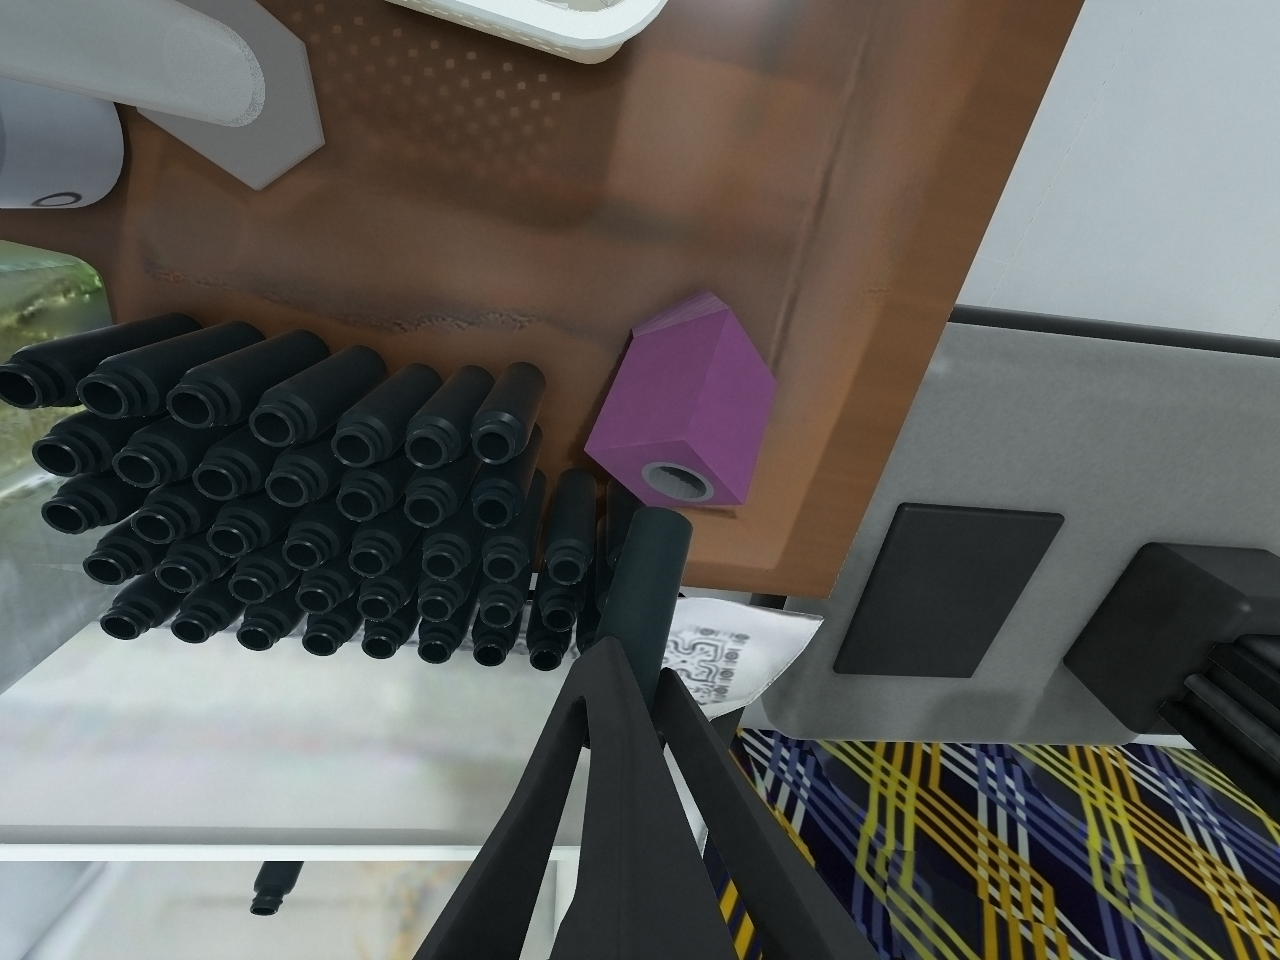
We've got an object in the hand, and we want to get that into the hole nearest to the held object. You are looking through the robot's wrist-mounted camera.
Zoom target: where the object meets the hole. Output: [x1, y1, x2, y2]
[500, 460, 840, 800]
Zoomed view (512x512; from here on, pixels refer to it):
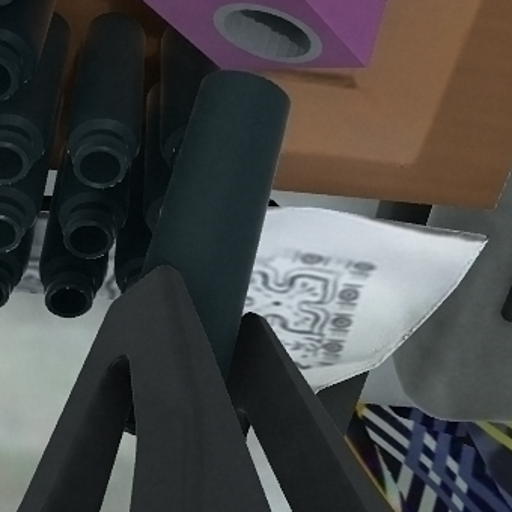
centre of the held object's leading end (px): [246, 93]
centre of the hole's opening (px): [266, 34]
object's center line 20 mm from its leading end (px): [221, 183]
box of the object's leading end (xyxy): [201, 66, 291, 117]
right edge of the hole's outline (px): [310, 49]
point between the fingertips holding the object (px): [189, 307]
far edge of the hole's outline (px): [260, 52]
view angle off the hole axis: 64°
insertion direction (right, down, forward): [0.32, -0.85, 0.42]
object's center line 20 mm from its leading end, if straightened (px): [214, 185]
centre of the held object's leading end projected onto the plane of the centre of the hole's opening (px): [268, 28]
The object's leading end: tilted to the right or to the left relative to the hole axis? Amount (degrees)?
3° left
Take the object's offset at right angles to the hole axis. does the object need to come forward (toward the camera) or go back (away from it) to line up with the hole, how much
back, 3 mm
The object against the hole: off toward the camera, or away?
toward the camera
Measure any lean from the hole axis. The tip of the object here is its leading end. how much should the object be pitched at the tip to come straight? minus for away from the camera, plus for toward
+8°
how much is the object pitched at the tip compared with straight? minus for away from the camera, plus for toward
-8°
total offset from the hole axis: 3 mm
